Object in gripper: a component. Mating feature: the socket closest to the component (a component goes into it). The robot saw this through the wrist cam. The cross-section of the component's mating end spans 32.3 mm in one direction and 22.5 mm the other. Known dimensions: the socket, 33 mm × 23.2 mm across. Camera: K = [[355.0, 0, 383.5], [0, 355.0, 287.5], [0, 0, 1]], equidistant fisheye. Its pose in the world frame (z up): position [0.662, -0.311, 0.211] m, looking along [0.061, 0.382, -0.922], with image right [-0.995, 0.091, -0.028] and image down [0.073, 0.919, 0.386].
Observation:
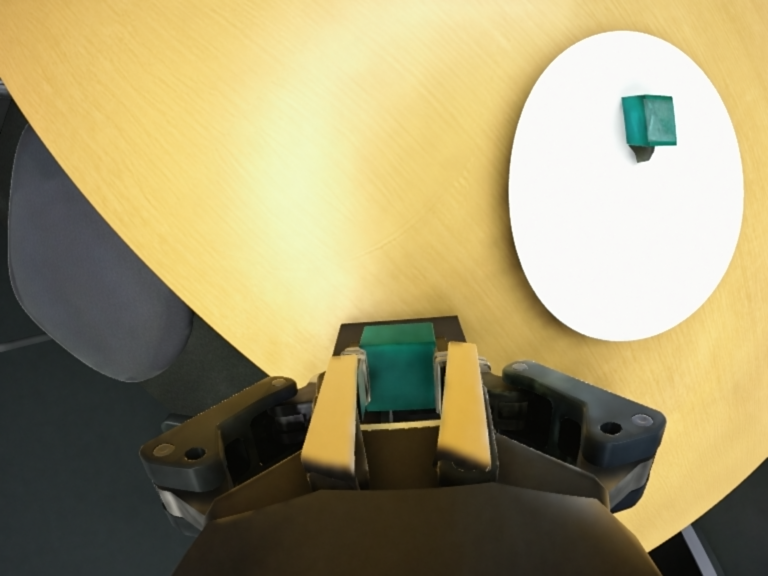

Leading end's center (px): (402, 397)
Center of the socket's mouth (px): (423, 403)
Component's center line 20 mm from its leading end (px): (399, 361)
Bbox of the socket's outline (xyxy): [389, 386, 461, 422]
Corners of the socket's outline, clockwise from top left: (390, 390), (454, 386), (461, 416), (389, 422)
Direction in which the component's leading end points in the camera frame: [0.09, 0.96, 0.27]
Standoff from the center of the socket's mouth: 3.9 mm
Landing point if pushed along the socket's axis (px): (402, 403)
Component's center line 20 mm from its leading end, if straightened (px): (399, 363)
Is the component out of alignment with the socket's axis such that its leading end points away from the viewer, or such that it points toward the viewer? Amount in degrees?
7 degrees toward
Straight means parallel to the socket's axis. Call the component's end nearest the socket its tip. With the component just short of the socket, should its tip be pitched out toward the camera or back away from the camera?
Back away from the camera
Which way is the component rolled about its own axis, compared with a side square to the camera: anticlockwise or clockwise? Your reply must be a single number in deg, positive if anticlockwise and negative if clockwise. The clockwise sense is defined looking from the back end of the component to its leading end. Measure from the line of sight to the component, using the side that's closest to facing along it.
-3
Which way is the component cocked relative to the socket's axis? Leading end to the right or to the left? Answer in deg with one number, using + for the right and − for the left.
0
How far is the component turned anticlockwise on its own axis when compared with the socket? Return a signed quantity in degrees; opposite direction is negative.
-2
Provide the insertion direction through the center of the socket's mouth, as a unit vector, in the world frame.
[0.00, 1.00, 0.00]
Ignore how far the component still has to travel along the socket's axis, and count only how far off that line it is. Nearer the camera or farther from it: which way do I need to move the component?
Nearer the camera.
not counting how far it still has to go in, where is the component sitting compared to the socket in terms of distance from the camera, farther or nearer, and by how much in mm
farther, 1.2 mm
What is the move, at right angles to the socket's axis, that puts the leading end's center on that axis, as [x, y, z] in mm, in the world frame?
[-10.2, 0.0, 1.2]
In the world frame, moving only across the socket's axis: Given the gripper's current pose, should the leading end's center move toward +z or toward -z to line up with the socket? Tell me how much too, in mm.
1.2 mm +z
